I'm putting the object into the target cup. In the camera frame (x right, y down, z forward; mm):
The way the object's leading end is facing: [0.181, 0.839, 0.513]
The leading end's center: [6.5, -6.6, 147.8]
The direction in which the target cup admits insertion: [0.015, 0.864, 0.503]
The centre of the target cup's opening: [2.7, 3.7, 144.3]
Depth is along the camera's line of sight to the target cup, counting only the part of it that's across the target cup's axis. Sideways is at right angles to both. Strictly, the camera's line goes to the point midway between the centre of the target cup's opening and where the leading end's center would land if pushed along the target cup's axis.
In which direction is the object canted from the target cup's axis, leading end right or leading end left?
Right

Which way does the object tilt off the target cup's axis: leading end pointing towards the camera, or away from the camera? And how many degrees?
Away, 1 degree

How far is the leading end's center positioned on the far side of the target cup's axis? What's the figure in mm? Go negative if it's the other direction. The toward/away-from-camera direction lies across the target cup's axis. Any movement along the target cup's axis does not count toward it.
8.3

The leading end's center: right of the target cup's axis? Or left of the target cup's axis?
Right
